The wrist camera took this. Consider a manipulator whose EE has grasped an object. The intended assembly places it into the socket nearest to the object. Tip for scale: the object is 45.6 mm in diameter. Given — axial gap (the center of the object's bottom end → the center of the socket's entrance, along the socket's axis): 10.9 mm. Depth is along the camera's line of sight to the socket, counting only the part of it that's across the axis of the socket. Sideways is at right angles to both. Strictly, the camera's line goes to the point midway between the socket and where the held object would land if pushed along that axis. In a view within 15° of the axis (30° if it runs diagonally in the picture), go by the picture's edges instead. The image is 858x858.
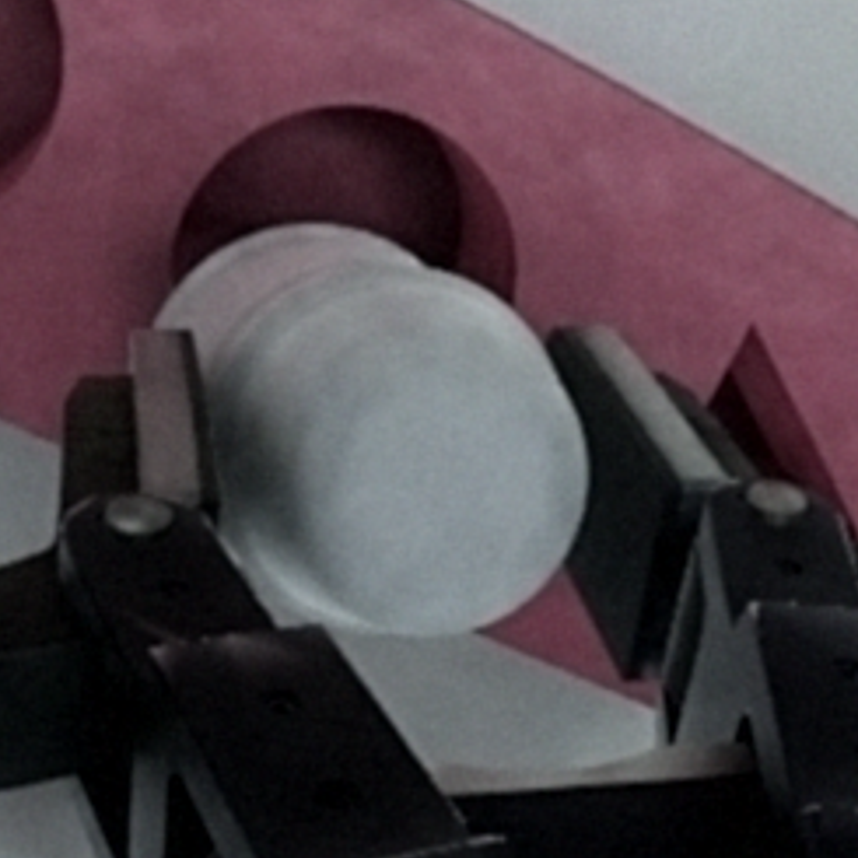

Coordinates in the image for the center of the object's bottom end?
[309, 399]
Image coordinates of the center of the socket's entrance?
[345, 281]
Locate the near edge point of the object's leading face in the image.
[232, 243]
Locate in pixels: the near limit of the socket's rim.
[271, 121]
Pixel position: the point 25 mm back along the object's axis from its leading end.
[344, 422]
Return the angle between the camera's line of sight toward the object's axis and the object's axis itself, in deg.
11
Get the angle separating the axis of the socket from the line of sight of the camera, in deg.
16
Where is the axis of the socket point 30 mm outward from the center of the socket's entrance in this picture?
[380, 341]
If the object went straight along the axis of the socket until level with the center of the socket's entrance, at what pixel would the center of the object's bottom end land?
[300, 374]
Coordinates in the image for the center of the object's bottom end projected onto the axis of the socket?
[356, 301]
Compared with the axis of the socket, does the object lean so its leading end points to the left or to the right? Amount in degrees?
7° left
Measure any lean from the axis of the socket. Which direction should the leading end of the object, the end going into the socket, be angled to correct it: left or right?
right
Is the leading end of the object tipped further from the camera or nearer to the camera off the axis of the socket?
further
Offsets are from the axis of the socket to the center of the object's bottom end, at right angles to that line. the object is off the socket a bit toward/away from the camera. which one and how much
away, 9 mm
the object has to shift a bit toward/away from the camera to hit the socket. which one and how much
toward, 9 mm
